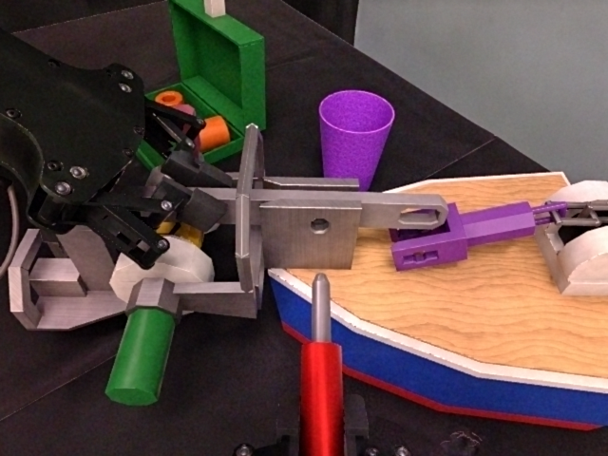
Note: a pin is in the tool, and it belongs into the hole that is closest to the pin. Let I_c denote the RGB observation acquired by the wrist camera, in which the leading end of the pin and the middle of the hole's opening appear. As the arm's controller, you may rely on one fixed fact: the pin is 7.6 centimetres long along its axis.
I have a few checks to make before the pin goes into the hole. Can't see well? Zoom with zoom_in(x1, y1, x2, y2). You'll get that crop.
zoom_in(250, 160, 450, 360)
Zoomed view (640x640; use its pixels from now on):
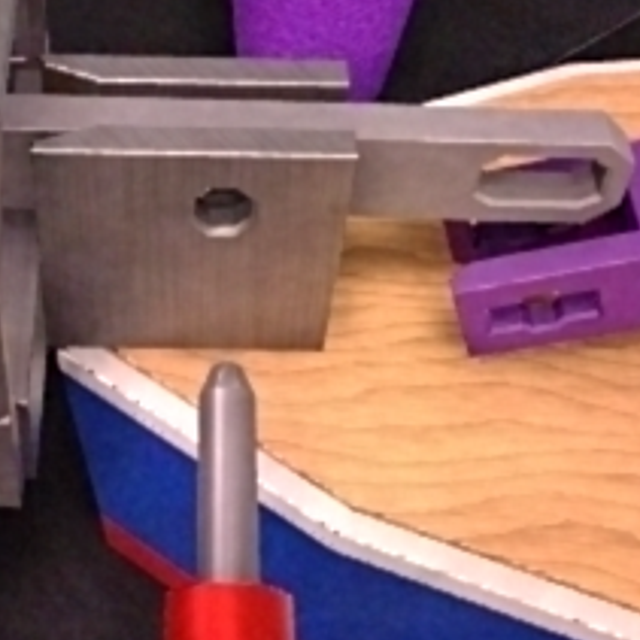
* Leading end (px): [226, 366]
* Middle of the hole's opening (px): [223, 211]
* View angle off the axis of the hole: 48.7°
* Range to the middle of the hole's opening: 21.6 cm
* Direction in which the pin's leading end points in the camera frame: [0.02, -0.85, 0.53]
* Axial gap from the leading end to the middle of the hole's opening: 32 mm
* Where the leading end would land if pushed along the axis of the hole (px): [223, 199]
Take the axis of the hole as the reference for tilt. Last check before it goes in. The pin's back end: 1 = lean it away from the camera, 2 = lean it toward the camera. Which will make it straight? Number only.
2
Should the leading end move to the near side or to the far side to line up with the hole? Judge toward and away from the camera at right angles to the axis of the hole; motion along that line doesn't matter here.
Far side
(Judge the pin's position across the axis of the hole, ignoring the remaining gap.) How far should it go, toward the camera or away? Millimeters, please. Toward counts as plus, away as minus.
-3 mm
